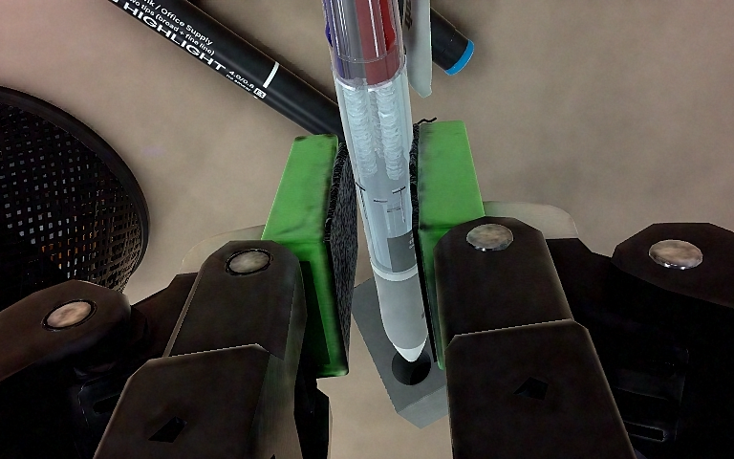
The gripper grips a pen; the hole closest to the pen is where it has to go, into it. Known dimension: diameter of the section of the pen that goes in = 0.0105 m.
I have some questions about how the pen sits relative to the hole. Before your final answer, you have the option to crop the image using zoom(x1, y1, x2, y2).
zoom(290, 240, 490, 440)
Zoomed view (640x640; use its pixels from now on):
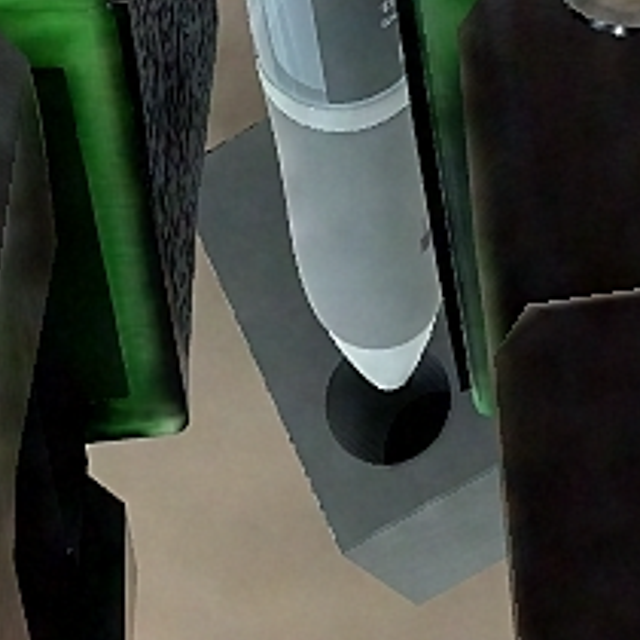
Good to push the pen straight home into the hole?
Not yet. Swing the pen's back end 13 deg to the left and 6 deg toward the bottom of the picture, pivoting on its leading end. Move the pen 4.1 mm to the left and 1.6 mm toward the top of the picture. Then push it straight in.
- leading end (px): (389, 371)
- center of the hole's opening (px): (387, 399)
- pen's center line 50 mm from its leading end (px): (342, 59)
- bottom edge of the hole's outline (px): (389, 465)
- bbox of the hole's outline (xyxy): [325, 335, 450, 464]
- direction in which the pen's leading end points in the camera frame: [0.11, 0.54, 0.84]
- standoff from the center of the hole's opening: 13.6 mm
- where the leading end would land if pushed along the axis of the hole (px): (433, 414)
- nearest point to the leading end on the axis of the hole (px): (340, 356)
